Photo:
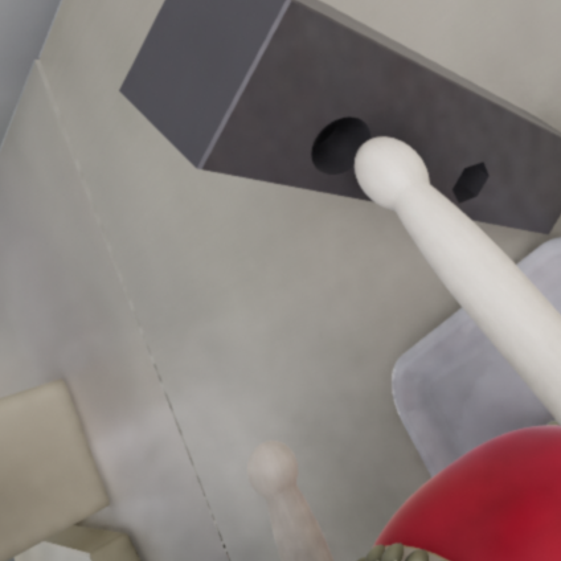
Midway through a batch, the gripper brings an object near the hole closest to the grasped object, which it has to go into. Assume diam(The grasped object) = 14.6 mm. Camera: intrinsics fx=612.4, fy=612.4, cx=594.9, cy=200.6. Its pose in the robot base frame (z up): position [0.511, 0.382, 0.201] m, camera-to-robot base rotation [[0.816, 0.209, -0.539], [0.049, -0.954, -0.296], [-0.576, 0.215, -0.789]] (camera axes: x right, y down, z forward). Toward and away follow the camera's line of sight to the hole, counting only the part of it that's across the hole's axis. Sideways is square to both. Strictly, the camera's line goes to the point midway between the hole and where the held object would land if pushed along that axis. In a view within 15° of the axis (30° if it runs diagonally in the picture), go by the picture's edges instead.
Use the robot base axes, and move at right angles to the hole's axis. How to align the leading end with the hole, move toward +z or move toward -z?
+z
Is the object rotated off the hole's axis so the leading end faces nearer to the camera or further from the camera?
Nearer
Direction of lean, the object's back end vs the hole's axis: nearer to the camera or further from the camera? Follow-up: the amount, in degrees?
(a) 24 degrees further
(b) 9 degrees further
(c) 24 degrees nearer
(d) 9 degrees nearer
b
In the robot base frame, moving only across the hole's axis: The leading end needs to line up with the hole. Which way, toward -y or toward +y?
-y
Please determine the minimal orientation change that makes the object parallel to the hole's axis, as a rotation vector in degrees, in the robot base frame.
[0, -1, 13]
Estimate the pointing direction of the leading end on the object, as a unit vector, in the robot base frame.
[-0.85, 0.53, 0.01]
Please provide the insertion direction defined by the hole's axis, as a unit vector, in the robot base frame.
[-0.94, 0.33, 0.00]
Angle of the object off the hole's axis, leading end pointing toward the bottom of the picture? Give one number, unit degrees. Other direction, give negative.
-9
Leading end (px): [367, 145]
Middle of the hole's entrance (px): [342, 146]
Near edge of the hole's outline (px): [321, 130]
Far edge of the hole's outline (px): [360, 160]
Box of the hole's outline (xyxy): [311, 117, 370, 174]
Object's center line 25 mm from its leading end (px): [431, 219]
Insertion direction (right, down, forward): [-0.75, -0.51, 0.41]
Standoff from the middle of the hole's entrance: 6 mm
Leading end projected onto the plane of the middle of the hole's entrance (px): [353, 134]
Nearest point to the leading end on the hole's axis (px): [356, 158]
